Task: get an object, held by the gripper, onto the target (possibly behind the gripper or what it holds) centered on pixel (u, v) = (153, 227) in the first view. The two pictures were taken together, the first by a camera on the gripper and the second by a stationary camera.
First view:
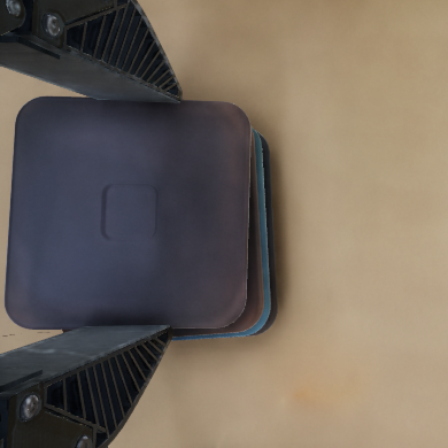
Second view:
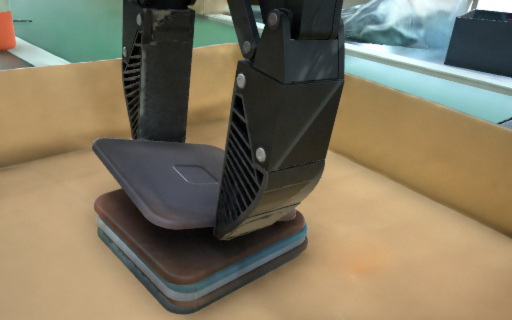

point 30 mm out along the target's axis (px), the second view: (201, 147)
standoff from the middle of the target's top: 11.9 mm
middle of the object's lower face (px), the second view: (194, 180)
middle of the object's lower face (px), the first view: (133, 211)
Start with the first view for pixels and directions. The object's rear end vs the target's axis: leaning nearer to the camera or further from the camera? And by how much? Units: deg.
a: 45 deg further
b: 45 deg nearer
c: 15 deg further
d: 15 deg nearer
d
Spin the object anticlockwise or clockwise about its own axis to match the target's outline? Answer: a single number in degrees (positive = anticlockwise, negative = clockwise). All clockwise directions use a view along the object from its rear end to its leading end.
6
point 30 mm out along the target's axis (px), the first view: (98, 223)
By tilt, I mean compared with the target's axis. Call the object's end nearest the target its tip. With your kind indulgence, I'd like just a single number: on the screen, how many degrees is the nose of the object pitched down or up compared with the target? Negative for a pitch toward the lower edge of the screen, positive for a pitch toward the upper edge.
+2°
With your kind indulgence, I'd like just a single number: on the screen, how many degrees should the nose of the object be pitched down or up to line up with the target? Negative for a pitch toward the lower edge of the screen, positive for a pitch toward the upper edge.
-2°
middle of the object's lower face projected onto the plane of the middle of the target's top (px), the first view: (152, 214)
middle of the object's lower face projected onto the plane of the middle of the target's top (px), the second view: (193, 202)
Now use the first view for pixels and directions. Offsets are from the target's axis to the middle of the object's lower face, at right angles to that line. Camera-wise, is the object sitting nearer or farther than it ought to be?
farther
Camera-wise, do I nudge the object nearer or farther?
nearer
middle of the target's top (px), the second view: (199, 207)
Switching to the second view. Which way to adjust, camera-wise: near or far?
Near.
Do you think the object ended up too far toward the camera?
No
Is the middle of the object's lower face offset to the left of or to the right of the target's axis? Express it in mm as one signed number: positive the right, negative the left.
-2.9
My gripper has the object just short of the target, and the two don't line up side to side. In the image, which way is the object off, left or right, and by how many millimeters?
Left, 2.9 mm
